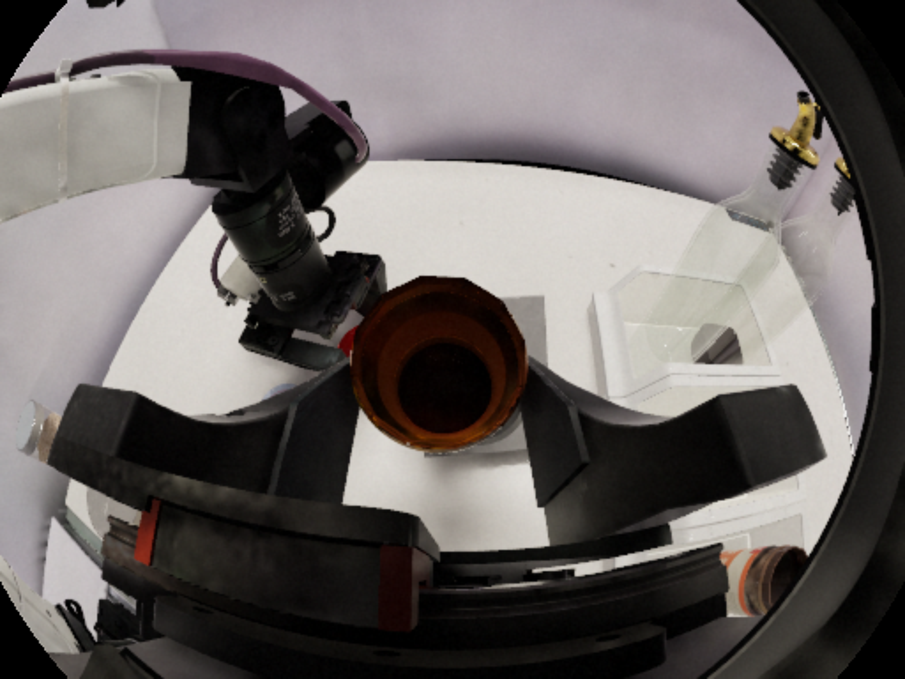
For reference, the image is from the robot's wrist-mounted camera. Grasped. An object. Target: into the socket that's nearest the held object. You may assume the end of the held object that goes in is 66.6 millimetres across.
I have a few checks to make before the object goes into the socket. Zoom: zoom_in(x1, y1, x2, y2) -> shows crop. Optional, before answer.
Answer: zoom_in(300, 330, 640, 670)
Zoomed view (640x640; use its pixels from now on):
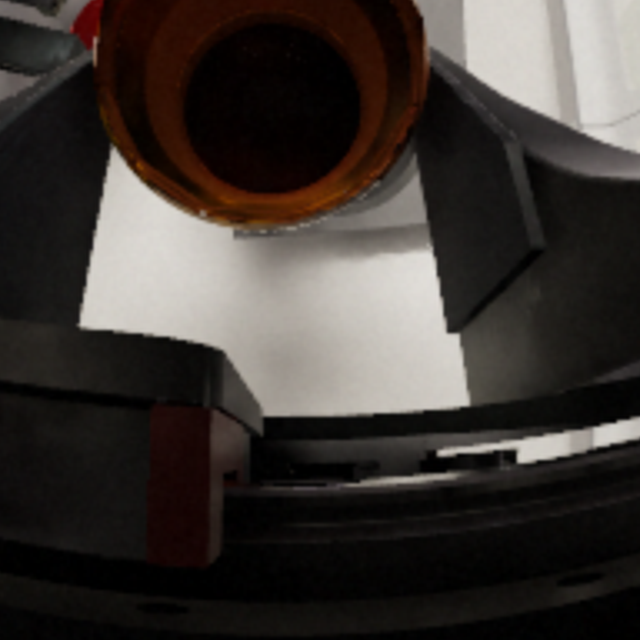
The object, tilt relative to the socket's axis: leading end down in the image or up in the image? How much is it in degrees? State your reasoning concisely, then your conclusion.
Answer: Leading end at (272, 111)
50 mm back along its center line: (269, 99)
If it were straight, that would be at (269, 142)
The difference has a component of 41.9 px up in the image
At about 3.18 px/mm, that's 41.9 / 3.18 = 13.2 mm
Its back end leans asin(13.2 / 50) = 15° that way, so its leading end points down in the image
Answer: Down, 15°
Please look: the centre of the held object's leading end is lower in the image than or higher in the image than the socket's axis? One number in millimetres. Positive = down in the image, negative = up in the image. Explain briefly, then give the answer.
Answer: Leading end at (272, 111), socket at (338, 126)
Gap along the axis ≈ 18.9 mm
Pushed straight in, it lands at (273, 102)
Its miss has a component of 23.8 px up in the image
Scale that way ≈ 2.38 px/mm
Offset = 23.8 / 2.38 = 10.0 mm
Answer: -10.0
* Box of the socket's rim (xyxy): [254, 42, 421, 205]
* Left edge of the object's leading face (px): (191, 110)
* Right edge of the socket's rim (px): (421, 124)
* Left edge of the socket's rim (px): (254, 126)
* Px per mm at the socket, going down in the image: 2.4
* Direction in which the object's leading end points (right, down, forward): [0.00, 0.21, 0.98]
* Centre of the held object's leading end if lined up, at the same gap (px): (342, 136)
